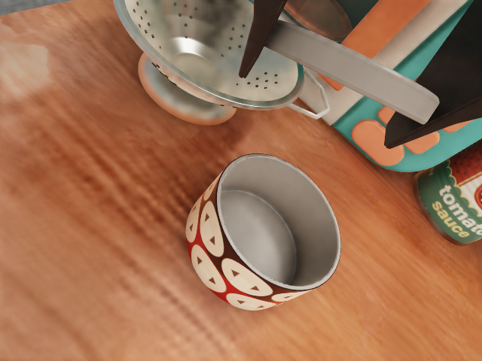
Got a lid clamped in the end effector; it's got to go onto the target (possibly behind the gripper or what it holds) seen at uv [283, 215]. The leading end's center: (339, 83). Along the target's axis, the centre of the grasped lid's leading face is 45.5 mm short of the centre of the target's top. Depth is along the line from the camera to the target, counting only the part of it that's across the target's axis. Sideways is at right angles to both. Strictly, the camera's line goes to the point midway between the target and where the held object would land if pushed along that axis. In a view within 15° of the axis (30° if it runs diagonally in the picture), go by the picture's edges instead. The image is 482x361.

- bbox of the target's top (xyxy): [216, 152, 341, 291]
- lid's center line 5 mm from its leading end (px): (346, 71)
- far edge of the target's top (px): (315, 182)
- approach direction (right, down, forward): [-0.49, 0.51, 0.71]
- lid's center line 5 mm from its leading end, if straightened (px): (349, 74)
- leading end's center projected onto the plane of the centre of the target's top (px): (272, 151)
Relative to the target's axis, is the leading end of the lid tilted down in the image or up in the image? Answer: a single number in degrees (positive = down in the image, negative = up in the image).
19
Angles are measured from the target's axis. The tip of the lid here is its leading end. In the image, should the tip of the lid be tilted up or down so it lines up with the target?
up
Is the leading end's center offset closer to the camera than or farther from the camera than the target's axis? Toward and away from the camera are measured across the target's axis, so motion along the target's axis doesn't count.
farther
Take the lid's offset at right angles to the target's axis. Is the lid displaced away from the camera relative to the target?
Yes
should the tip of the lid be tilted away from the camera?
yes
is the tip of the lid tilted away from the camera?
no
